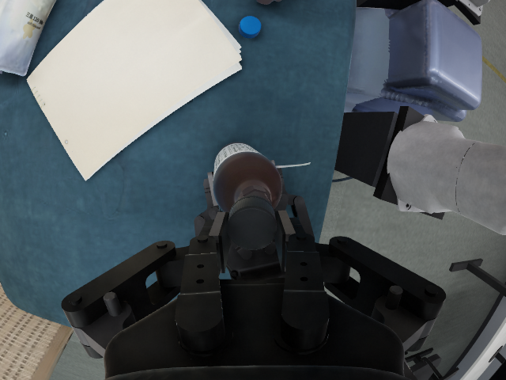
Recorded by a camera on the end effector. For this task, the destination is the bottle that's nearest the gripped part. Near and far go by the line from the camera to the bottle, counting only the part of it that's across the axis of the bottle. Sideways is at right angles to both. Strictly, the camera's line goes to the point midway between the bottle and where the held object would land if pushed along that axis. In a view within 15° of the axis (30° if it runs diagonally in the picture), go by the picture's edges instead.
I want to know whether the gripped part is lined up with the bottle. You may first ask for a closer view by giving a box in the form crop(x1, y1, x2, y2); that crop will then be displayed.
crop(190, 150, 290, 250)
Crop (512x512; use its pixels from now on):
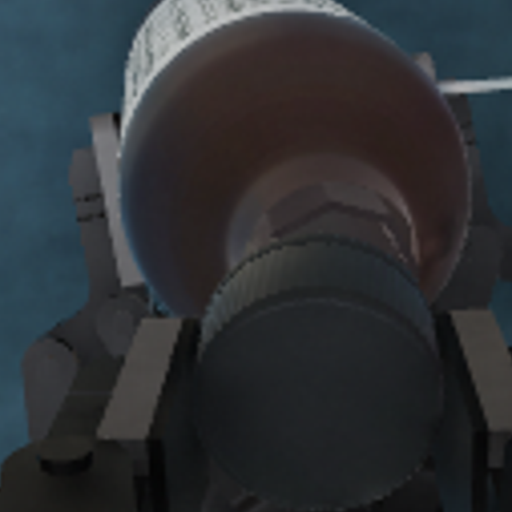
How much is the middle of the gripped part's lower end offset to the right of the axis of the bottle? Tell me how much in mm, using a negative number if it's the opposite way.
-5.9
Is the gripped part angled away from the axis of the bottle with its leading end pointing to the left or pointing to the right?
right
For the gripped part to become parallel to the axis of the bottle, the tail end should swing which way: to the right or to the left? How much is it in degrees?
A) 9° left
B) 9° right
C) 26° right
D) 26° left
B
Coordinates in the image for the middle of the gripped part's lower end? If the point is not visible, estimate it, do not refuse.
[318, 341]
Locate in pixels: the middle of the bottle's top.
[339, 280]
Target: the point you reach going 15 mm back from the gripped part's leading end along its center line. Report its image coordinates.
[318, 394]
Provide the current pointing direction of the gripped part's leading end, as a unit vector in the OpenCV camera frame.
[0.00, -0.32, 0.95]
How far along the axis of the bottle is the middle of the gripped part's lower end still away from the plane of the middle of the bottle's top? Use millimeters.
23.2 mm
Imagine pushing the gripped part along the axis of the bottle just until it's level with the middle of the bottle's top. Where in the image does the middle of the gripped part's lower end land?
[296, 283]
